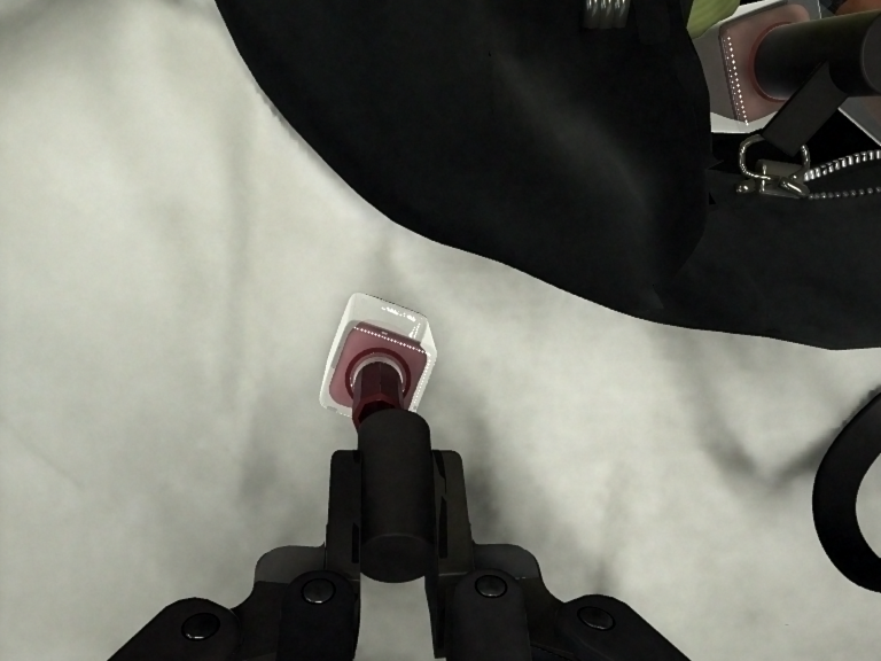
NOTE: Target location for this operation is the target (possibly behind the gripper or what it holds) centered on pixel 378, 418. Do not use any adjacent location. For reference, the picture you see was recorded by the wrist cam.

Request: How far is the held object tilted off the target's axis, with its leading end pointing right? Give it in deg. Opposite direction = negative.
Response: 1
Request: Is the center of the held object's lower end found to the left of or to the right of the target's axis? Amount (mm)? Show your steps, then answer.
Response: Leading end at (394, 432), target at (378, 418)
Gap along the axis ≈ 4.4 mm
Pushed straight on, it lands at (393, 426)
Its miss has a component of 14.6 px right
Scale that way ≈ 4.21 px/mm
Offset = 14.6 / 4.21 = 3.5 mm
Answer: 3.5 mm right
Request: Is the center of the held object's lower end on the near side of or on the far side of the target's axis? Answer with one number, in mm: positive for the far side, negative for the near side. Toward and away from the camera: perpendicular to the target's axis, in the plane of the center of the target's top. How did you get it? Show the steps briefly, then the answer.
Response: Leading end at (394, 432), target at (378, 418)
Gap along the axis ≈ 4.4 mm
Pushed straight on, it lands at (393, 426)
Its miss has a component of 8.3 px to the far side
Scale that way ≈ 3.97 px/mm
Offset = 8.3 / 3.97 = 2.1 mm
Answer: 2.1
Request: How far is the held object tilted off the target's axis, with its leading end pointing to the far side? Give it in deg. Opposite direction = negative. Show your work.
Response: Leading end at (394, 432)
30 mm back along its center line: (396, 541)
If it were straight, that would be at (397, 487)
The difference has a component of 60.3 px to the far side
At about 4.59 px/mm, that's 60.3 / 4.59 = 13.1 mm
Its rear end leans asin(13.1 / 30) = 26° that way, so its leading end points to the near side
Answer: -26
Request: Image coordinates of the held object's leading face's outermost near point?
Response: (392, 407)
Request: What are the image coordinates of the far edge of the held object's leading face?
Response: (395, 457)
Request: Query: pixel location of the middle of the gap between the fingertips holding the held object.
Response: (392, 488)
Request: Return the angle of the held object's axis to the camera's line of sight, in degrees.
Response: 47
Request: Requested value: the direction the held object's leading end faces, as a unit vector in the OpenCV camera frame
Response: [-0.06, -0.64, 0.77]
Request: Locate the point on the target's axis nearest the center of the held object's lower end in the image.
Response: (378, 425)
